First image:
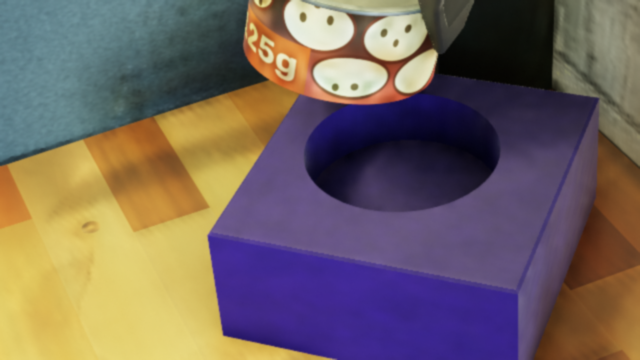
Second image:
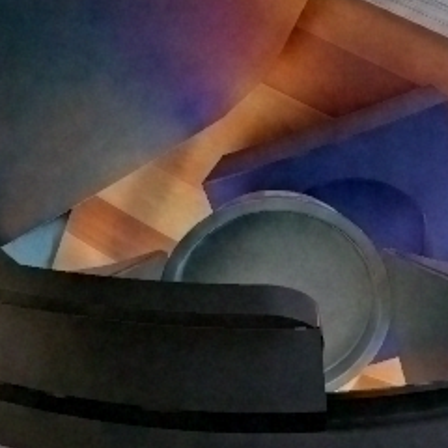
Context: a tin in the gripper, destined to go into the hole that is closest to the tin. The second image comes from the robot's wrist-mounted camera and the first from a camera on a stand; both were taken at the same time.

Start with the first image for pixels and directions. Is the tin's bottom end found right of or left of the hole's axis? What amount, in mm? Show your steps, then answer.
Leading end at [339, 56], hole at [401, 149]
Gap along the axis ≈ 25.0 mm
Pushed straight in, it lands at [344, 119]
Its miss has a component of 54.8 px left
Scale that way ≈ 3.07 px/mm
Offset = 54.8 / 3.07 = 17.9 mm
Final answer: left, 17.9 mm
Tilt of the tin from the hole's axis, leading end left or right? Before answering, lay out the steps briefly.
Leading end at [339, 56]
10 mm back along its center line: [343, 28]
If it were straight, that would be at [336, 29]
The difference has a component of 6.8 px right
At about 3.14 px/mm, that's 6.8 / 3.14 = 2.2 mm
Its back end leans asin(2.2 / 10) = 13° that way, so its leading end points left
Final answer: left
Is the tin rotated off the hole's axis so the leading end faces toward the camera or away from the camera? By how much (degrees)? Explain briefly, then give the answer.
If it were straight, the tin would be seen about 57° from end-on
It's seen about 63° from end-on
Its back end leans 63 - 57 = 6° away from the camera, so its leading end points toward the camera
Final answer: toward, 6°
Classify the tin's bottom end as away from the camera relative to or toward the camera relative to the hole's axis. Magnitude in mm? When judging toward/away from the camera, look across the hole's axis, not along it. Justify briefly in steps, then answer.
The first image: leading end at [339, 56], hole at [401, 149]
The second image: leading end at [275, 277], hole at [350, 254]
Let g be the gap along the axis, d the offset away from the first image's camera, and s the offset to the right in the first image
s ≈ -17.9 mm
In the first image it looks 31.3 mm out along the axis: 0.8 g + 0.6 d + 0.01 s = 31.3
In the second image it looks 6.3 mm out along the axis: 0.44 g - 0.73 d - 0.52 s = 6.3
Solving: g = 25.0 mm, d = 19.2 mm
Final answer: away, 19.2 mm
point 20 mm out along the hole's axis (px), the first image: [398, 98]
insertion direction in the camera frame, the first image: [0.08, 0.79, 0.61]
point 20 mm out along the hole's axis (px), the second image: [352, 278]
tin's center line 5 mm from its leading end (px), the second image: [275, 282]
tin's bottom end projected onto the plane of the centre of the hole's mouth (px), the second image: [281, 247]
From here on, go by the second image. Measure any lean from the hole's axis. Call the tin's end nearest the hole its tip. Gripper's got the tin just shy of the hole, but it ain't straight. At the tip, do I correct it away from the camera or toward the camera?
Toward
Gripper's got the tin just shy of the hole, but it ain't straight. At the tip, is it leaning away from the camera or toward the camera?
Away
